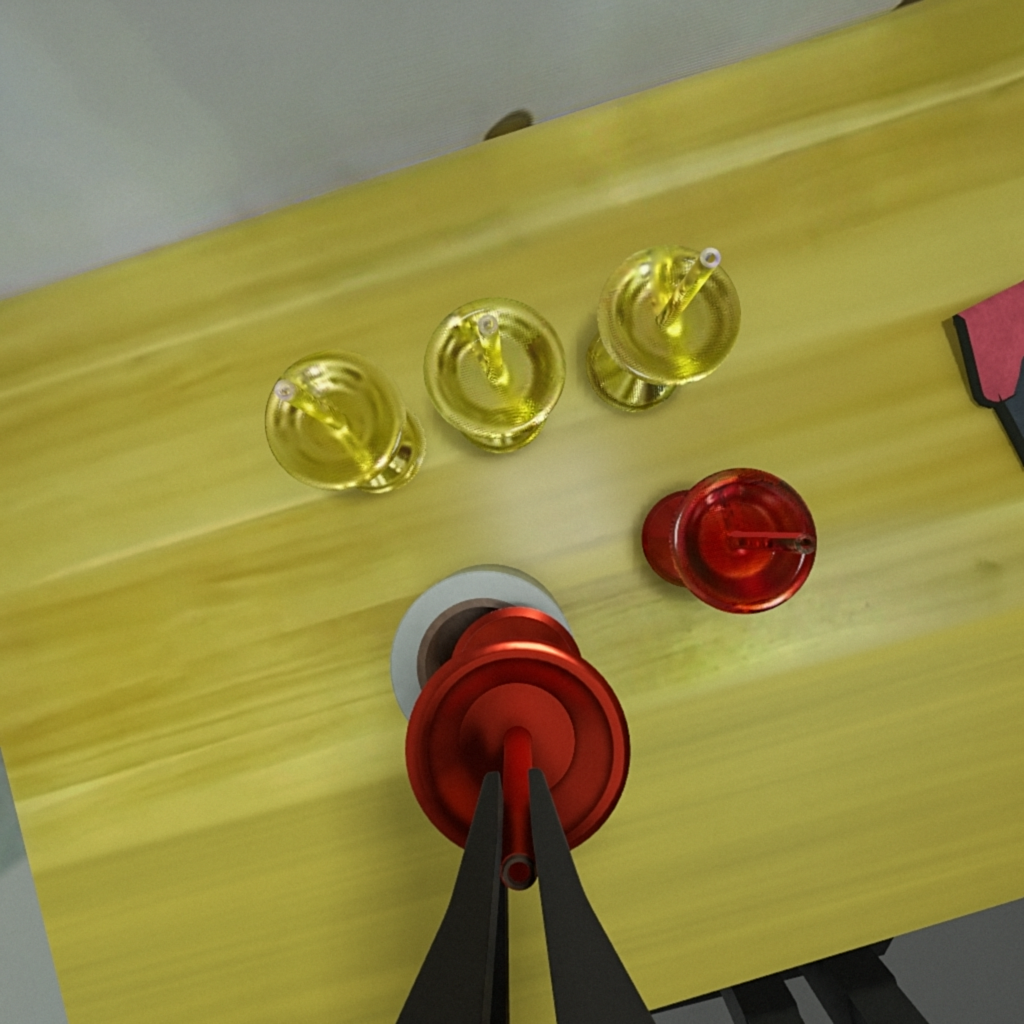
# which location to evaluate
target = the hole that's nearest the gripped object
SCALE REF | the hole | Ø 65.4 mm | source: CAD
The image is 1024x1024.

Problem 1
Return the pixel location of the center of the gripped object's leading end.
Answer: (516, 673)

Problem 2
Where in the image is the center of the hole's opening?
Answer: (483, 665)

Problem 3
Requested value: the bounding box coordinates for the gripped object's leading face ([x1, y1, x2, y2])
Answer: [450, 607, 582, 739]

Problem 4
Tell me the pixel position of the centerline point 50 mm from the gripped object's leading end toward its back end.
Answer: (517, 717)

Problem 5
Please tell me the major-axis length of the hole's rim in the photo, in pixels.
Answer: 119 px

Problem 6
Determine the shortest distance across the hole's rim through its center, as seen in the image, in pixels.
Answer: 117 px

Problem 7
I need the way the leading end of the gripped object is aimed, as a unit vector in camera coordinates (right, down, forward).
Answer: [0.01, 0.01, 1.00]

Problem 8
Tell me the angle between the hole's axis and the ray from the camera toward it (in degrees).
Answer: 17°

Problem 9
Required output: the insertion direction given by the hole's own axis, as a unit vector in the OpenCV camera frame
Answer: [0.02, 0.03, 1.00]

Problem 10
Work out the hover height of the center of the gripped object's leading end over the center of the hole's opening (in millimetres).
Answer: 34 mm

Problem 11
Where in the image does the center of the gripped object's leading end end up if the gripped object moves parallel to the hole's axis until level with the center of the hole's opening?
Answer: (517, 654)

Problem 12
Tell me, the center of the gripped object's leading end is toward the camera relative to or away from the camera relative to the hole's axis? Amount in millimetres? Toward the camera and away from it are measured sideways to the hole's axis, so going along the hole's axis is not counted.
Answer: toward, 9 mm

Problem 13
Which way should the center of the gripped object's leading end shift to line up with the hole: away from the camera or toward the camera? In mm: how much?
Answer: away, 9 mm

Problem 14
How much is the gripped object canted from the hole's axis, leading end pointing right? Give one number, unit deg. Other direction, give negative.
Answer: -1

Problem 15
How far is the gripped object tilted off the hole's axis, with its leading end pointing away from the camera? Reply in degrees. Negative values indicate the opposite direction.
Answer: -1

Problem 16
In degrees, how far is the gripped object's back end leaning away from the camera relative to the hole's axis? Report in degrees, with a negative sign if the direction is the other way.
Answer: 1
